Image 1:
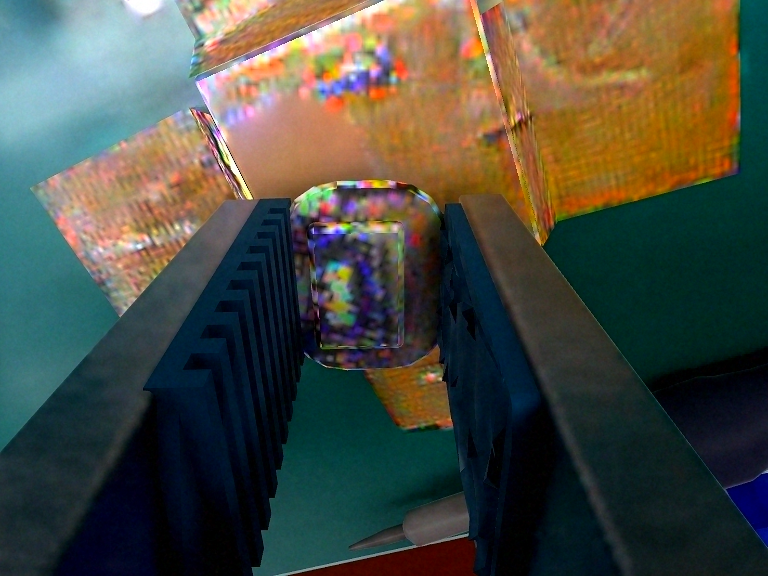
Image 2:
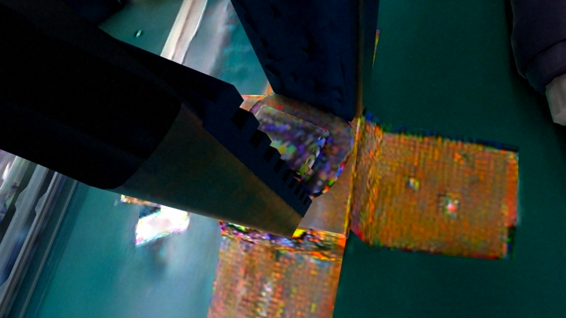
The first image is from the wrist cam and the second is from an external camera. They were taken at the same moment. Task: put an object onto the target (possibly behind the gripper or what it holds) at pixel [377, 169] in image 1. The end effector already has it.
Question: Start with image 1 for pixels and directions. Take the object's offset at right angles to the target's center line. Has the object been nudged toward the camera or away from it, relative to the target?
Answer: Away from it
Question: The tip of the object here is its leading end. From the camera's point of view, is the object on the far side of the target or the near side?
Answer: The far side
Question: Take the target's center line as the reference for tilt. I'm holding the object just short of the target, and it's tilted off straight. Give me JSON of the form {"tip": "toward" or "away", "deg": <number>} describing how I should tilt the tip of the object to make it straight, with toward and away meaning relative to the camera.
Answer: {"tip": "toward", "deg": 2}
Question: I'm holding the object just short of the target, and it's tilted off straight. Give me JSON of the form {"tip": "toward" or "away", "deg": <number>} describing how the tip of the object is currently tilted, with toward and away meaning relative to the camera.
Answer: {"tip": "away", "deg": 2}
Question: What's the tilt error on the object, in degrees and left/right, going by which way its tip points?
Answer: 3° left
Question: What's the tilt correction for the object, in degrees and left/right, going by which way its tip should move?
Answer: 3° right
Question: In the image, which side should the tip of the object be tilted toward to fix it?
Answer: Right
